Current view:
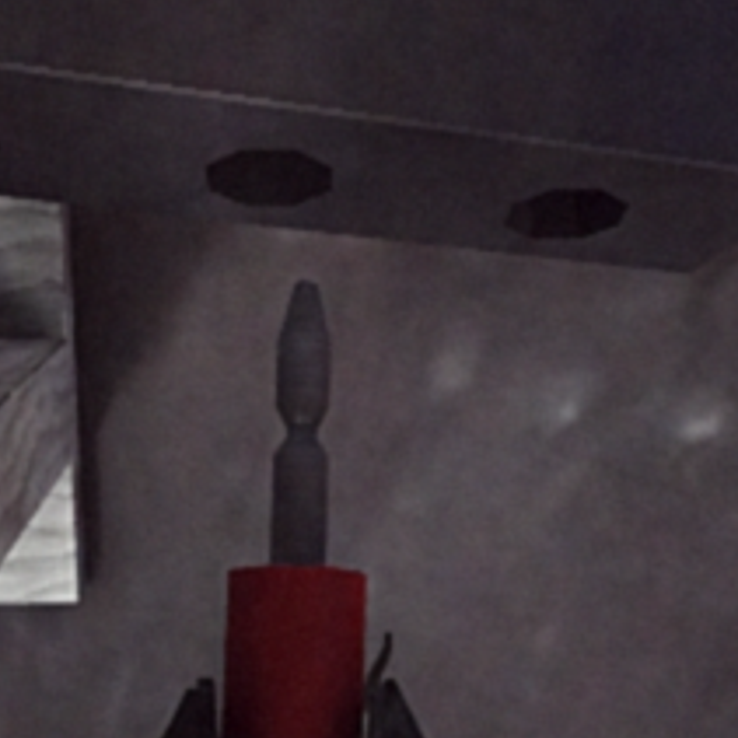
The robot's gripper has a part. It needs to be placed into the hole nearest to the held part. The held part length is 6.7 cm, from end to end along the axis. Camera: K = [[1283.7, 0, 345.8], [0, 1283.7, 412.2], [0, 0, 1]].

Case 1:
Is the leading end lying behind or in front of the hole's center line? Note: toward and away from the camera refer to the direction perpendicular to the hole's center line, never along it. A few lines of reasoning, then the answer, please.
Leading end at [306, 283], hole at [269, 178]
Gap along the axis ≈ 17.7 mm
Pushed straight in, it lands at [305, 138]
Its miss has a component of 40.8 px toward the viewer
Scale that way ≈ 3.93 px/mm
Offset = 40.8 / 3.93 = 10.4 mm
Answer: in front
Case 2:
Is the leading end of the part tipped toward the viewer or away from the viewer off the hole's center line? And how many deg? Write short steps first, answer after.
Leading end at [306, 283]
30 mm back along its center line: [298, 553]
If it were straight, that would be at [307, 552]
The difference has a component of 0.9 px away from the viewer
At about 1.63 px/mm, that's 0.9 / 1.63 = 0.6 mm
Its tail end leans asin(0.6 / 30) = 1° that way, so its leading end points toward the viewer
Answer: toward, 1°
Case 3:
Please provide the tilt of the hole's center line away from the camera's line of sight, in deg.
64°
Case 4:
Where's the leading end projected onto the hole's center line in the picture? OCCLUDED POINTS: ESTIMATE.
[268, 315]
